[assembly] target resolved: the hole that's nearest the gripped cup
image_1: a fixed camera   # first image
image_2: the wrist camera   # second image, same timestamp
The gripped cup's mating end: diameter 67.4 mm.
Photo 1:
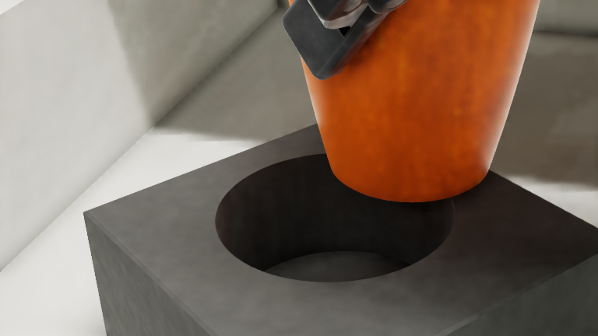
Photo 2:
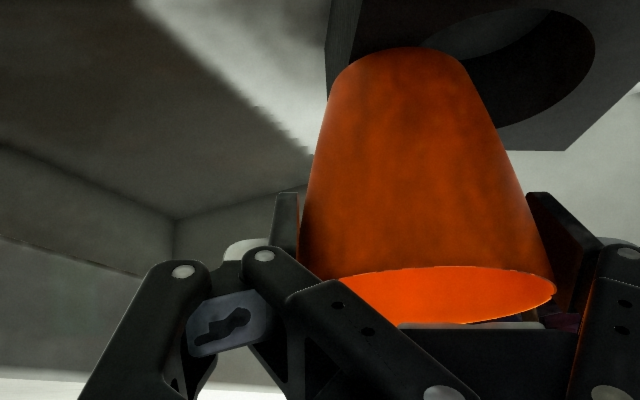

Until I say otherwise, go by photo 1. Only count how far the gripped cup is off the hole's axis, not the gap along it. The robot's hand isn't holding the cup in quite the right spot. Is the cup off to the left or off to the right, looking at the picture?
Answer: It's off to the right.

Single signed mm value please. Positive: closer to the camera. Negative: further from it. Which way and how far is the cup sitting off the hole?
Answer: -23.6

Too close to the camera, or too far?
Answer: Too far.

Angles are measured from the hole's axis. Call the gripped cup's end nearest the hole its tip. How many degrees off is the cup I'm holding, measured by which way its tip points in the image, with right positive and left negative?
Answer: -2°
